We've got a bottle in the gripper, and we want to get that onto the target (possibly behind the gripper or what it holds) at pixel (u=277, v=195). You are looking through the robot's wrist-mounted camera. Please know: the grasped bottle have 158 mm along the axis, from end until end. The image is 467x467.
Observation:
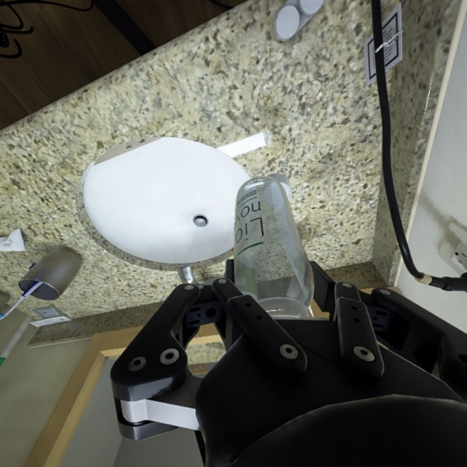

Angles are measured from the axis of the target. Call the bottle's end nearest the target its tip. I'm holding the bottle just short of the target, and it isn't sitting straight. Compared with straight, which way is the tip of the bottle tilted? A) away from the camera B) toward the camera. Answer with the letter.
B
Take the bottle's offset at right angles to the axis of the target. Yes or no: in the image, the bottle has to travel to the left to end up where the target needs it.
No
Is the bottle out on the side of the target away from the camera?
No
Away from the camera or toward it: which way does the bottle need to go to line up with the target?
away
